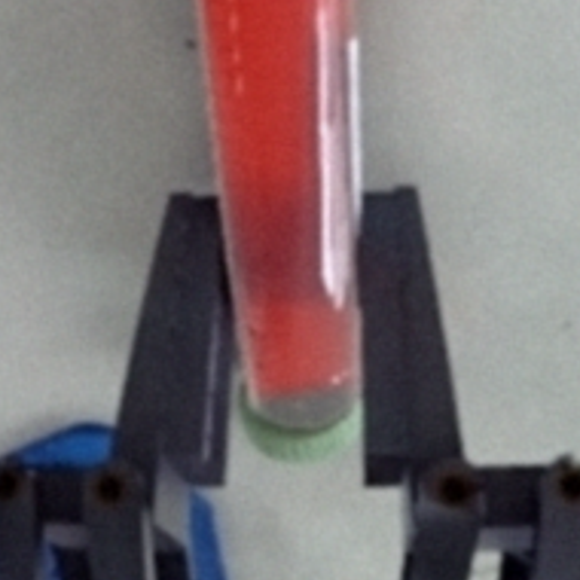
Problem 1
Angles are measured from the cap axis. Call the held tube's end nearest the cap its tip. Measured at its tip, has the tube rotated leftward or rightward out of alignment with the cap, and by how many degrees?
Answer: Leftward, 4.9°
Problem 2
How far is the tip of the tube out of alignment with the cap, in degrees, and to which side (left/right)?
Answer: 4.9 degrees, left
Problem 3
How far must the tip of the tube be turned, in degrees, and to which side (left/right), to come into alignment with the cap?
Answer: 4.9 degrees, right
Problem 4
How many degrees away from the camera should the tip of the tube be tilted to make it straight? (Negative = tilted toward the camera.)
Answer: 4.3°
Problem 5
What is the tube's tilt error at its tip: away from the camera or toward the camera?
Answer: The tip is off by 4.3° toward the camera.
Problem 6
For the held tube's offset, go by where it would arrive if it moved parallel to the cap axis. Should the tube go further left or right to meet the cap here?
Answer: left
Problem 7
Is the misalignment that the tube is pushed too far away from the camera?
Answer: No
